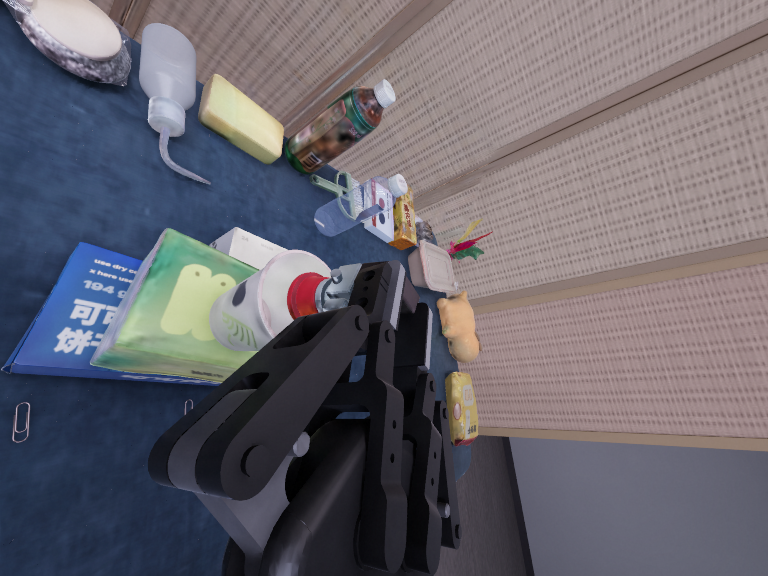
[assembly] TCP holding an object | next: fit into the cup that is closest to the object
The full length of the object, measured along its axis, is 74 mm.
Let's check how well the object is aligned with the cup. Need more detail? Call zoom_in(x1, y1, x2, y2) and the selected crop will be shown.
zoom_in(190, 130, 470, 410)
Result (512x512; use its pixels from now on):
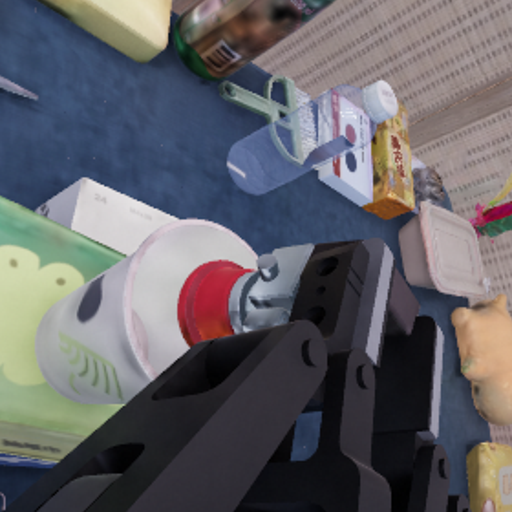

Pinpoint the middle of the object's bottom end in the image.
x=216, y=311

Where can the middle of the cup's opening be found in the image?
x=214, y=312

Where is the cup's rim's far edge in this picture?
x=273, y=294

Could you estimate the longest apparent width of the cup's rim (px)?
182

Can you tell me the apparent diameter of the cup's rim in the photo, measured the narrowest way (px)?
142

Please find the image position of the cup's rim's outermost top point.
x=186, y=225

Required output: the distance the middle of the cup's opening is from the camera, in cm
20.9 cm

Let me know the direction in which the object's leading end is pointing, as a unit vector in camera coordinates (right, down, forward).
[-0.83, 0.07, 0.56]

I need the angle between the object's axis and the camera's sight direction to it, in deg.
41.3

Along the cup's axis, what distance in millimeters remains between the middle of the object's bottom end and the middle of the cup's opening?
7 mm

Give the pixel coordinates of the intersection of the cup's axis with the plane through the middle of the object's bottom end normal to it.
x=227, y=308

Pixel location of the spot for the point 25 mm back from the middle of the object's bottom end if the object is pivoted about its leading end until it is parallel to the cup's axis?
x=265, y=296

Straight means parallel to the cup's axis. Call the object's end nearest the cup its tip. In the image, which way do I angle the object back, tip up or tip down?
Tip down

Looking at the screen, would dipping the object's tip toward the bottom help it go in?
Yes

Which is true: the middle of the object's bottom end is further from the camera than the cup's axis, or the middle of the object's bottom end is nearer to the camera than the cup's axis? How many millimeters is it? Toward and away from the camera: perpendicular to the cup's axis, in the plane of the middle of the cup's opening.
5 mm nearer

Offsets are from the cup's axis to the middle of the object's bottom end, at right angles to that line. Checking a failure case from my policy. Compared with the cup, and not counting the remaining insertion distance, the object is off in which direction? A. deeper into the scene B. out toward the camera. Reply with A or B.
B
